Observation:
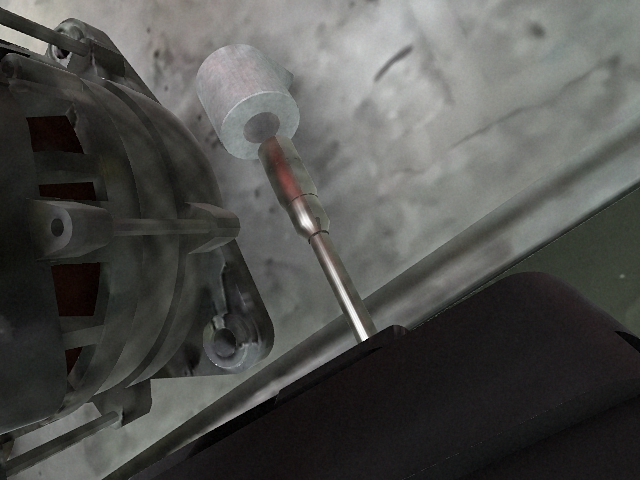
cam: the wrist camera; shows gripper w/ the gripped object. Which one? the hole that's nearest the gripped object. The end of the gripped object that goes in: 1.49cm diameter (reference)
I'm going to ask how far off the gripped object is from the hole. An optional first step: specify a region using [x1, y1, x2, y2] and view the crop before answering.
[170, 60, 340, 230]
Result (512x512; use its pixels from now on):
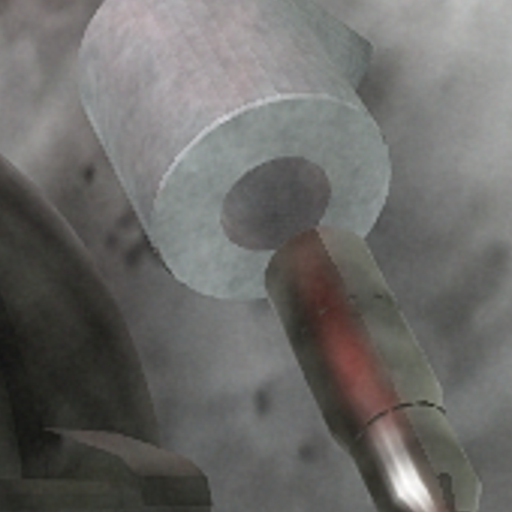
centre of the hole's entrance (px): [276, 205]
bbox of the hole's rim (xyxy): [220, 157, 331, 251]
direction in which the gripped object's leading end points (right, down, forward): [-0.39, -0.79, 0.47]
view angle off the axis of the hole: 46°
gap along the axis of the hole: 10 mm
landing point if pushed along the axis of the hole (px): [285, 215]
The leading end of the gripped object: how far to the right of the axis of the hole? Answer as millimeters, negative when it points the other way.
0
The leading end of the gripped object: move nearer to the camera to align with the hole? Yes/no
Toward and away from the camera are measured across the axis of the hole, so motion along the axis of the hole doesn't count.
yes
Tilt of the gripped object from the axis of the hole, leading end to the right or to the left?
right
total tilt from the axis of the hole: 3°
